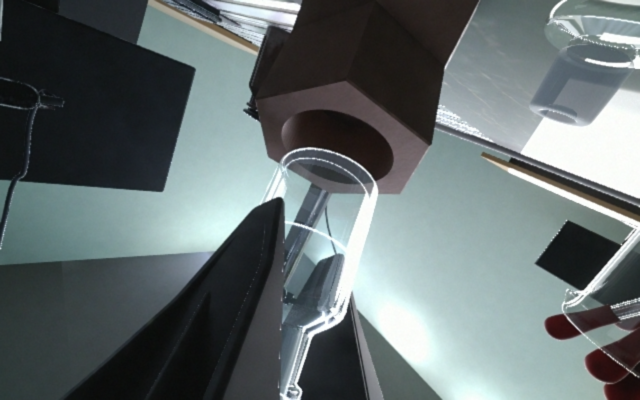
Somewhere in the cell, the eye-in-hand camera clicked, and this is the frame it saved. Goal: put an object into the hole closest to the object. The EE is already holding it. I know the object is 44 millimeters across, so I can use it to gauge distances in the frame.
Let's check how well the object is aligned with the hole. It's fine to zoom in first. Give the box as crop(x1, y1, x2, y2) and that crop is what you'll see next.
crop(170, 20, 530, 380)
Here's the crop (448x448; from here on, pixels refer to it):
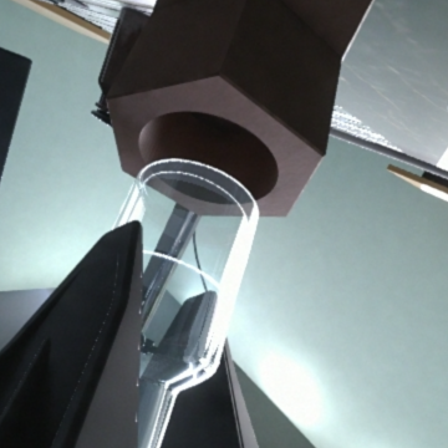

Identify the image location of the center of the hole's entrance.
(206, 165)

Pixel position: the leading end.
(198, 196)

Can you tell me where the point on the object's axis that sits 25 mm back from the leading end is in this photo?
(174, 260)

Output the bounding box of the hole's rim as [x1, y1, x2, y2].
[138, 111, 278, 204]

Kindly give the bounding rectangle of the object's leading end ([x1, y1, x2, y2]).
[140, 156, 258, 227]

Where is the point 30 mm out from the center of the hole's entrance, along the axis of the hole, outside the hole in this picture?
(177, 249)

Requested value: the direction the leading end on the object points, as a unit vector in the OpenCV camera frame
[0.31, -0.85, 0.42]

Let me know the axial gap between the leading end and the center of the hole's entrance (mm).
3.2 mm

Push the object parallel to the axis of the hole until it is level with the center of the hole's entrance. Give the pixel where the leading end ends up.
(200, 189)

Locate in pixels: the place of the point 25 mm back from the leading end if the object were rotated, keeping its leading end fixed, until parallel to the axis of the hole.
(176, 260)

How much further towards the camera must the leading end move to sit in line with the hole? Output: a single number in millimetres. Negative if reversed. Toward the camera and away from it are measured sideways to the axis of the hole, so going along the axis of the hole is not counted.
+14.9

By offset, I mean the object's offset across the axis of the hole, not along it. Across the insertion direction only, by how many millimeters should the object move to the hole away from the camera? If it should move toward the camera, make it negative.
-14.9 mm

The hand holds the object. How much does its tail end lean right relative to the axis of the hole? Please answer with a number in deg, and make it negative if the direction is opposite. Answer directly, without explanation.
-1
